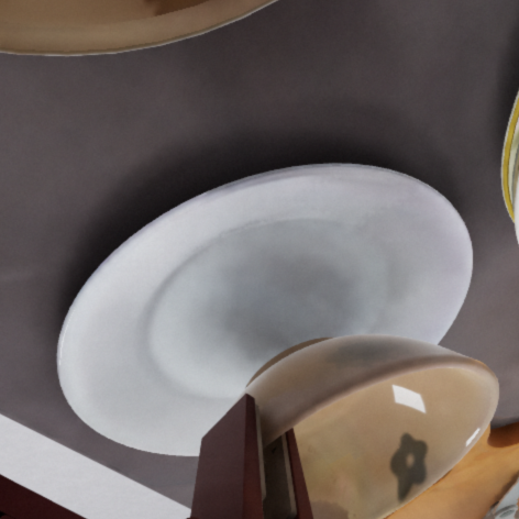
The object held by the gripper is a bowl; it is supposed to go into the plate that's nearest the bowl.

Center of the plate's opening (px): (279, 346)
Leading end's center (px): (301, 383)
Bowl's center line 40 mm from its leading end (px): (344, 458)
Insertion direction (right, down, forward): [-0.28, -0.71, 0.65]
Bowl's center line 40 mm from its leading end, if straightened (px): (334, 464)
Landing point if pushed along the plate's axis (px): (296, 372)
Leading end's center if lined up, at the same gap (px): (284, 358)

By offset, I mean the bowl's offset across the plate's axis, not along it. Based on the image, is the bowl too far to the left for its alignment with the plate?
No

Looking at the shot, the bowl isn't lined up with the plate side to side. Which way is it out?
Right

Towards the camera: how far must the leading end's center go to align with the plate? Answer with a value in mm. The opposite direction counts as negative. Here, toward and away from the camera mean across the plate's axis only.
24.3

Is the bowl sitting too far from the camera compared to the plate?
Yes

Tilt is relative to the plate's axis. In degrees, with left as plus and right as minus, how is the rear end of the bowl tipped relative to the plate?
-6.2°

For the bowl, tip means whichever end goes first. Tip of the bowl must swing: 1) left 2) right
2
